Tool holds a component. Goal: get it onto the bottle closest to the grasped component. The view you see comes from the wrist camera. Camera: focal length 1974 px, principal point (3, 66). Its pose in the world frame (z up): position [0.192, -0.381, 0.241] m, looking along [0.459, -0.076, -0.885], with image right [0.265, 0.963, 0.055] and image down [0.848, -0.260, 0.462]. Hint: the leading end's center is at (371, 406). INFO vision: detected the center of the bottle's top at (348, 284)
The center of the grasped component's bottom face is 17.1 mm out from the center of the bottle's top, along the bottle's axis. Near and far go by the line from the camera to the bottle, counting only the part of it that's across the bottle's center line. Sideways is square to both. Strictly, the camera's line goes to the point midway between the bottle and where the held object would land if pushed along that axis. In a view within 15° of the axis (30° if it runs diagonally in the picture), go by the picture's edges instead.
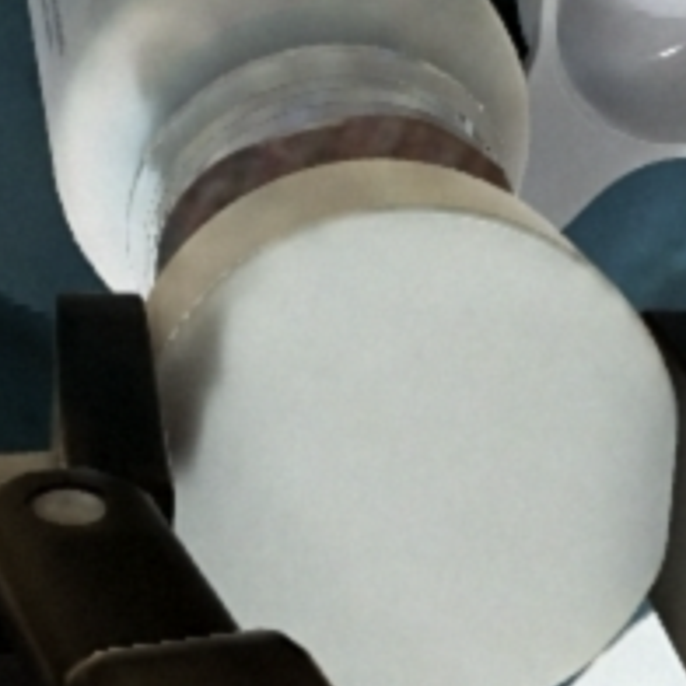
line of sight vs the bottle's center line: 36 degrees
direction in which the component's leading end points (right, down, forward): [0.02, -0.15, 0.99]
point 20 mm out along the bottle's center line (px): (397, 415)
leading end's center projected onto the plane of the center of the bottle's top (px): (331, 295)
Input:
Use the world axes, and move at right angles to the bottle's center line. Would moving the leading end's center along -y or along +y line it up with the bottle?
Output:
+y
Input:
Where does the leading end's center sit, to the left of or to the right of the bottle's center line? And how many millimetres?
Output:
left, 1.8 mm
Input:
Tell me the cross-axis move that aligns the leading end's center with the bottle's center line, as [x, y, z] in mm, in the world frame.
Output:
[-0.8, 1.7, 0.0]
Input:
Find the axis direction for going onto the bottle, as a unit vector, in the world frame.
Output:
[0.00, 0.00, -1.00]
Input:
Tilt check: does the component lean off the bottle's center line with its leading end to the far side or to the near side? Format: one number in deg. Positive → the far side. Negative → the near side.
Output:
+19
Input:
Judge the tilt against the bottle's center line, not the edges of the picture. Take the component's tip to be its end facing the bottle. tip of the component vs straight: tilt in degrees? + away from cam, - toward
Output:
+19°
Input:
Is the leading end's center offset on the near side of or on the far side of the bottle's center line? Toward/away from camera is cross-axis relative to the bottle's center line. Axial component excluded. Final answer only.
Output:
far side
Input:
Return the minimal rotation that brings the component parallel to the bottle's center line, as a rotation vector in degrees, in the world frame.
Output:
[1, 19, 0]
